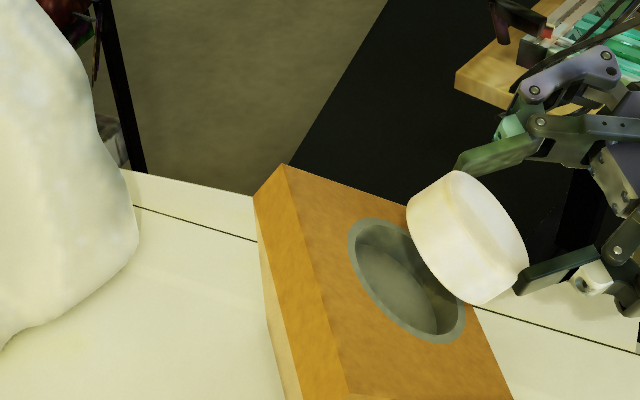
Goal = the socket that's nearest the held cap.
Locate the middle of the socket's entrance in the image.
(407, 277)
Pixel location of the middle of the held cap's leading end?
(446, 250)
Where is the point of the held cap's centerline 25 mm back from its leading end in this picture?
(487, 223)
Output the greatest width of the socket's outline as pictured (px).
135 px
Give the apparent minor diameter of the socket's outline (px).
67 px
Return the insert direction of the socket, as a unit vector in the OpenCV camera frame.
[-0.59, 0.63, 0.51]
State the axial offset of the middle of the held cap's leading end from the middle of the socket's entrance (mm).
19.9 mm
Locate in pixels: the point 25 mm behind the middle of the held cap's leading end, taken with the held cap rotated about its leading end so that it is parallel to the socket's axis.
(482, 218)
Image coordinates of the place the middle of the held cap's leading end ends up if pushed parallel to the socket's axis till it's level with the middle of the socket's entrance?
(420, 274)
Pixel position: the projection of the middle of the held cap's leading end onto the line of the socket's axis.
(434, 253)
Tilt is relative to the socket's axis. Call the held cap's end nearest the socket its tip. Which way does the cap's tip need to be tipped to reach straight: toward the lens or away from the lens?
Away from the lens, by 3°.
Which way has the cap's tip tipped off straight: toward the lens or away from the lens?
Toward the lens, by 3°.
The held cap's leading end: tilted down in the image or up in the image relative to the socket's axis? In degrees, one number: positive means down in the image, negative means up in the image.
-7
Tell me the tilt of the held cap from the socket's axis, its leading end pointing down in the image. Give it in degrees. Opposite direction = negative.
-7
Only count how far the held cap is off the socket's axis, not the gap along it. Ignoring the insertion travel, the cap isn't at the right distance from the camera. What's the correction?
Bring it closer to the camera.
